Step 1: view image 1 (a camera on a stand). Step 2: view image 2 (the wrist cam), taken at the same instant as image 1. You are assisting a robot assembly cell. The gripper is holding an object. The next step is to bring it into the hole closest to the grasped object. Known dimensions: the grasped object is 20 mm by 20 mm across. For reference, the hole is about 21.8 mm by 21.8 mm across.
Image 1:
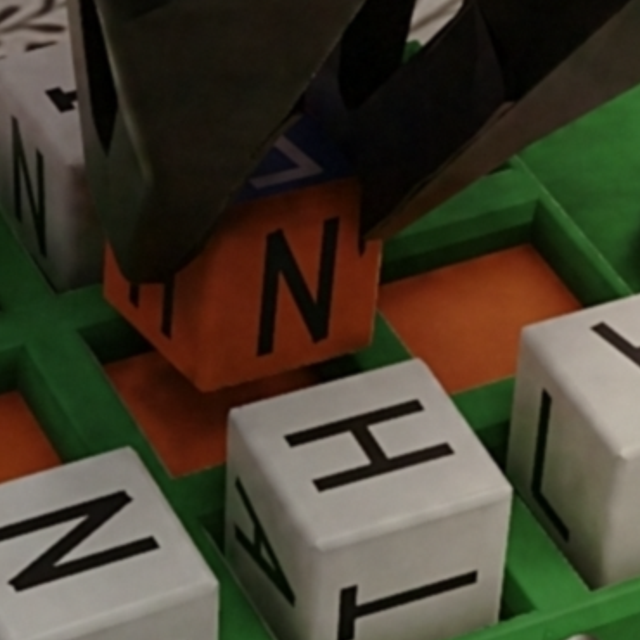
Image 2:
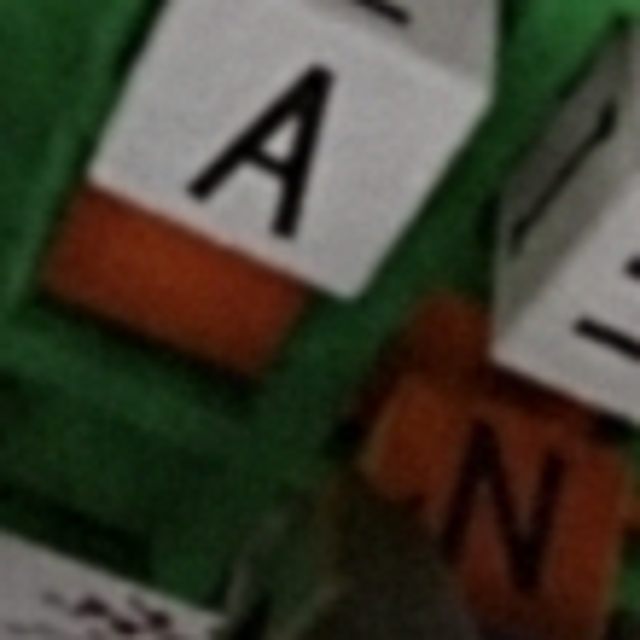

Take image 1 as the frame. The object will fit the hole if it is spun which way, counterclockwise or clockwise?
clockwise
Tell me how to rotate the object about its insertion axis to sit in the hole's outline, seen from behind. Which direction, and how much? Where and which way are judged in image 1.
Clockwise, 6 degrees
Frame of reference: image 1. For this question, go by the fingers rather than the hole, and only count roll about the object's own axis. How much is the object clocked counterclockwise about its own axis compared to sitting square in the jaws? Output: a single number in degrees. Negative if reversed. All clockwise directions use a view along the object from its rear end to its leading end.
13
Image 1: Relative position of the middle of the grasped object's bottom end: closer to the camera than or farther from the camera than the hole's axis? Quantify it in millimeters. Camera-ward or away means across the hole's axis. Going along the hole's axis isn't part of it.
0.2 mm closer
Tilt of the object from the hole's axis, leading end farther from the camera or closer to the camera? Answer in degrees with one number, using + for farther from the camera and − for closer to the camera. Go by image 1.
-9
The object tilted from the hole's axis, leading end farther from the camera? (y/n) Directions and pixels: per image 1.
No
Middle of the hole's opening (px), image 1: (231, 369)
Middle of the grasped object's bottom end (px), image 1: (236, 326)
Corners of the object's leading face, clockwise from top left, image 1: (97, 300), (269, 257), (376, 352), (200, 400)
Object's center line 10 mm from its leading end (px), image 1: (243, 238)
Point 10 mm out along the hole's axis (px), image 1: (232, 292)
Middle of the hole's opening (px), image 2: (486, 423)
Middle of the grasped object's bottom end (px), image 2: (482, 470)
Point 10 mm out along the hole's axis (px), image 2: (480, 510)
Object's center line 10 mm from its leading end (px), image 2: (457, 565)
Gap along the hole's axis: 5.9 mm
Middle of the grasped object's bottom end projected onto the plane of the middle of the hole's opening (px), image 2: (486, 419)
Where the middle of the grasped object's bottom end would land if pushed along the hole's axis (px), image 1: (234, 370)
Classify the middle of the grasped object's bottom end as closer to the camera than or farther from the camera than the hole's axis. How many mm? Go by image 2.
0.4 mm closer
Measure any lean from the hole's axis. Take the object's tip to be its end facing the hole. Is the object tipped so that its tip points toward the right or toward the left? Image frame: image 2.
Its tip points toward the right.
